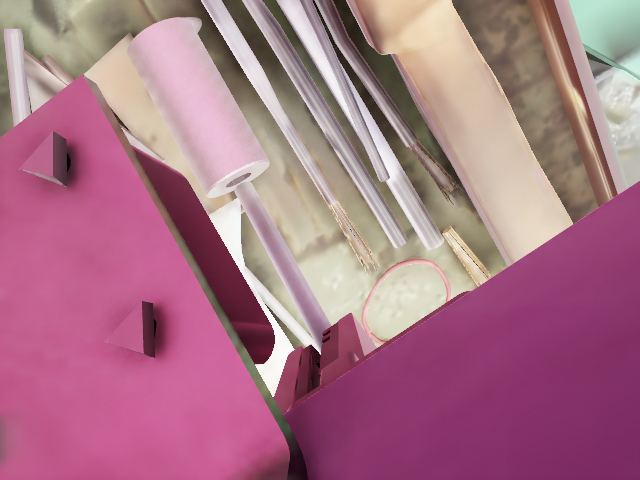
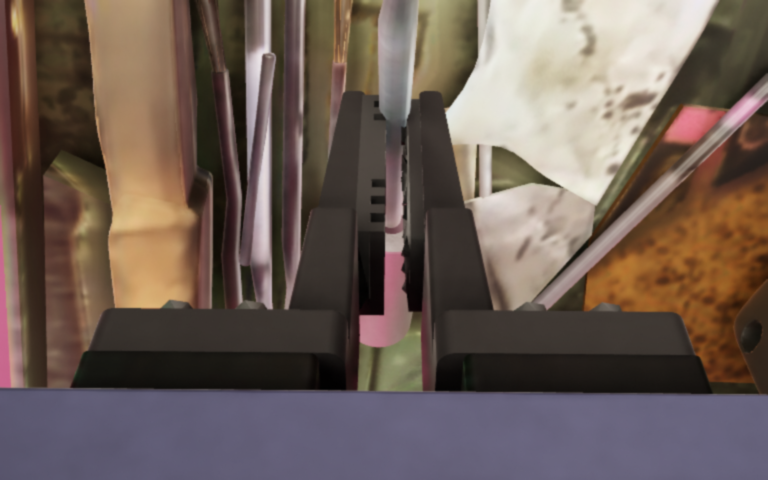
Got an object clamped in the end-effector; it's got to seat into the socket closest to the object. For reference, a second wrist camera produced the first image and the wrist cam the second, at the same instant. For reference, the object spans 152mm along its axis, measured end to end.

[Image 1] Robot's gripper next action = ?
Tilt the object's tail end 23° farther from the camera, pivoting on its leading end. Shift the object 1.0 mm farther from the camera. Then push it straight in.
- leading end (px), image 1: [243, 188]
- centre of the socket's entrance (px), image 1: [238, 180]
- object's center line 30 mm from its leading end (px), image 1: [297, 284]
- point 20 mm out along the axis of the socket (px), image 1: [277, 249]
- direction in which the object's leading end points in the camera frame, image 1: [-0.46, -0.77, 0.44]
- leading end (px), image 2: [390, 218]
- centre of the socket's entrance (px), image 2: [390, 222]
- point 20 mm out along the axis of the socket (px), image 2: [399, 163]
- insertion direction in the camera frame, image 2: [-0.08, 0.62, 0.78]
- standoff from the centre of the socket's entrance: 2.5 mm
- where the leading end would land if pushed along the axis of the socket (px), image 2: [389, 225]
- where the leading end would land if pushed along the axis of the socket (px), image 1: [238, 179]
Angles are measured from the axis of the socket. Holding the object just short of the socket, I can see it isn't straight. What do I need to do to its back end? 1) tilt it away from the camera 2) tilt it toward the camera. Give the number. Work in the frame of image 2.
1
